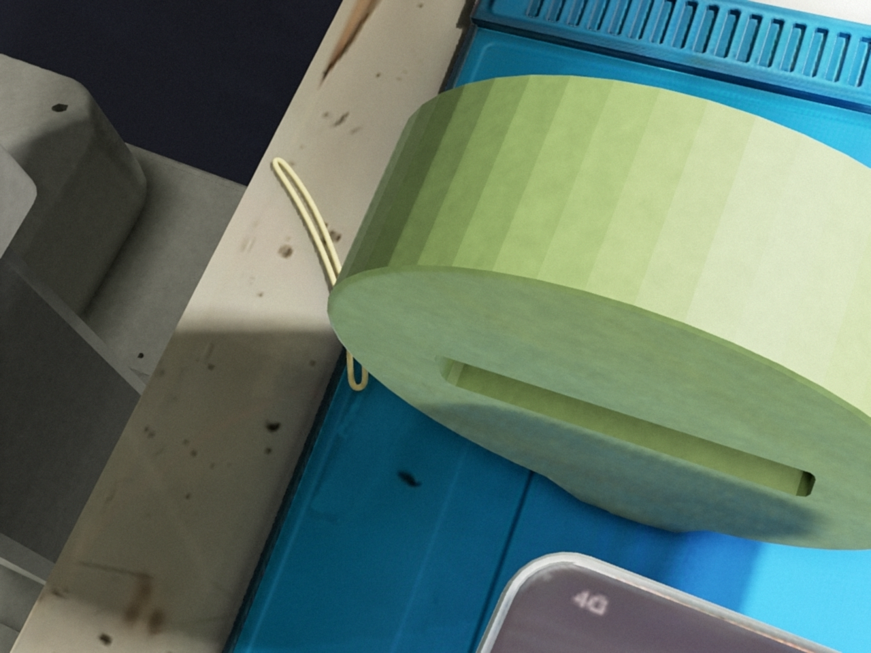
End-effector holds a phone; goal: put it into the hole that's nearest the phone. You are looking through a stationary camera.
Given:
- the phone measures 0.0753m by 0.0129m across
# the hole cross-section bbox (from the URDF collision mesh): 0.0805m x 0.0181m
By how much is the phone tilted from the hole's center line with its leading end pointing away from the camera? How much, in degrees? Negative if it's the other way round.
7
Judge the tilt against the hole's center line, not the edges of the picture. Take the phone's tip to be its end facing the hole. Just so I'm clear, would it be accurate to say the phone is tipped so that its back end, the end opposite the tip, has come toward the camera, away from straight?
Yes
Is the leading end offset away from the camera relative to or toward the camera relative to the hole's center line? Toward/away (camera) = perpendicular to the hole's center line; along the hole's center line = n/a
Toward
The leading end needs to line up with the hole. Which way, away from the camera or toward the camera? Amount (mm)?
Away, 16.9 mm
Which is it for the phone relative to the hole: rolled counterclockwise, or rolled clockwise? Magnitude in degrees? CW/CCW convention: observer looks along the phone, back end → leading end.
0°
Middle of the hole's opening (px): (618, 425)
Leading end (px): (719, 613)
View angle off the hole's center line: 73°
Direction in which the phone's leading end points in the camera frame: [0.41, -0.82, 0.41]
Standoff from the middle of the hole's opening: 32.7 mm
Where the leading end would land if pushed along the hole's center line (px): (771, 451)
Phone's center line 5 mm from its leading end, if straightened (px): (711, 639)
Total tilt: 7°
